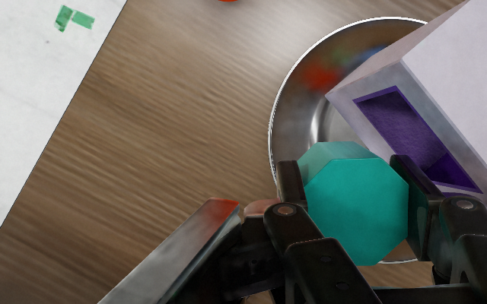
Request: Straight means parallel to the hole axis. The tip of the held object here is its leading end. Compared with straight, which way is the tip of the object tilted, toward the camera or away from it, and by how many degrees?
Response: Toward the camera, 10°

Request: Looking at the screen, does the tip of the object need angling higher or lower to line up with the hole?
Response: Lower

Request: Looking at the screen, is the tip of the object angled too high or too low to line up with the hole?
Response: Too high

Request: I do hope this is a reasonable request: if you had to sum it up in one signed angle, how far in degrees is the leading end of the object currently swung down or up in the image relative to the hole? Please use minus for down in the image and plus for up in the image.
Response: +4°
